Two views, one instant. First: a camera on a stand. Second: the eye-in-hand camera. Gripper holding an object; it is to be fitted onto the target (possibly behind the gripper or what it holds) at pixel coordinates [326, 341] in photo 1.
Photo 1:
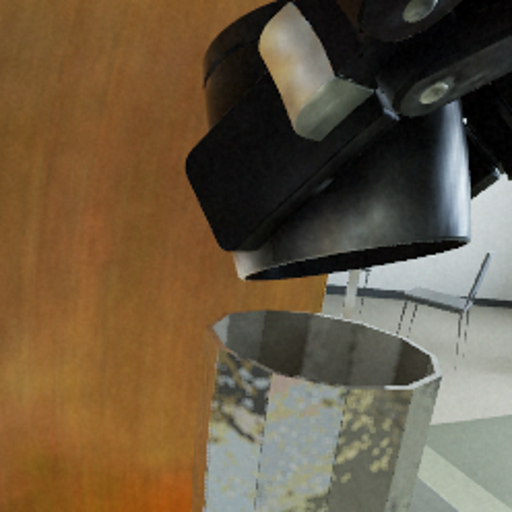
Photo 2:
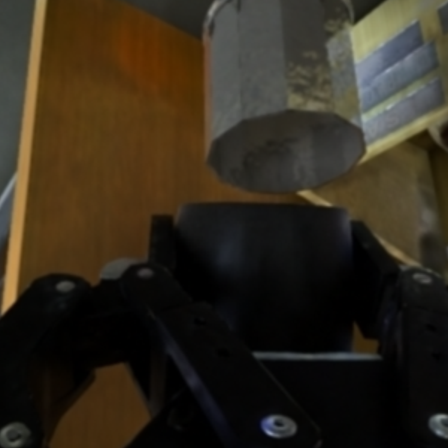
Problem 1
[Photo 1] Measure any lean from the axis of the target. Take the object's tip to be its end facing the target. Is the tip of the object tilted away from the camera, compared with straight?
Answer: No

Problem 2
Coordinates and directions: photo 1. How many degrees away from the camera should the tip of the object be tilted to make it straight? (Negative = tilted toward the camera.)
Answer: 13°

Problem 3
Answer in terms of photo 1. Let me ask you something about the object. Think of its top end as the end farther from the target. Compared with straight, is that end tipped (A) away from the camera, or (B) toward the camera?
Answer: A

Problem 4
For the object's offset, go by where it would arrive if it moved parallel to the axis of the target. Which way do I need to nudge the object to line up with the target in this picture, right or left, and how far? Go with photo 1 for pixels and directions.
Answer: Left, 3 mm

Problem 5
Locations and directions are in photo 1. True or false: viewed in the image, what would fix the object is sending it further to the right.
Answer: False

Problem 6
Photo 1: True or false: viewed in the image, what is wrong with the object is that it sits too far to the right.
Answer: True

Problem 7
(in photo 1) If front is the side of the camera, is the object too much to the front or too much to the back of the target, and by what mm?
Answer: Too much to the back, 8 mm.

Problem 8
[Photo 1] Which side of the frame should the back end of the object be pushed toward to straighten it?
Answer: Right

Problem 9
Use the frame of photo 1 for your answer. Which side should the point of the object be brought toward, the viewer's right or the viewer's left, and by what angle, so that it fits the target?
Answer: The viewer's left, 21°

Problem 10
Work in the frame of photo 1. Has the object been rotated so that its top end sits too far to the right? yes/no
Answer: no
